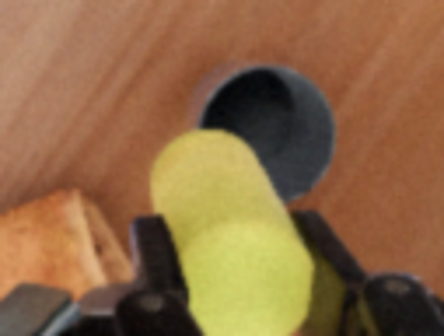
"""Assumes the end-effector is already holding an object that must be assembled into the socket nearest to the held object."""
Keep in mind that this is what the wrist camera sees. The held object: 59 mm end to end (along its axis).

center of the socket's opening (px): x=267, y=136
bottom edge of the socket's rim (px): x=264, y=203
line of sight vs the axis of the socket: 12 deg

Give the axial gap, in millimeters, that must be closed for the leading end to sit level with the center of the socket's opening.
Can't tell exactly when looking along the axis: about 17 to 42 mm. A side view would settle it.

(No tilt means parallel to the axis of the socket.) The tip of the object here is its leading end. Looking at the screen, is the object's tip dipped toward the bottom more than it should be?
No
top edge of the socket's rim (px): x=269, y=68

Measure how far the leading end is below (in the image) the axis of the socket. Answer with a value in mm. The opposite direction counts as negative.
8.1
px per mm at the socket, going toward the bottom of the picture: 3.3
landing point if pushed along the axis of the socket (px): x=197, y=161
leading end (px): x=205, y=182
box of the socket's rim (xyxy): [200, 68, 332, 203]
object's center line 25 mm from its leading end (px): x=219, y=221
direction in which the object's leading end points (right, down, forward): [0.05, -0.37, 0.93]
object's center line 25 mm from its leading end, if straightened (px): x=213, y=202

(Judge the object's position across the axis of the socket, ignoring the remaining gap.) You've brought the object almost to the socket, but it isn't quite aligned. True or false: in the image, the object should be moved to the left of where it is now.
False

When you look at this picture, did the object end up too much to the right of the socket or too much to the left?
left

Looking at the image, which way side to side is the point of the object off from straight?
Left
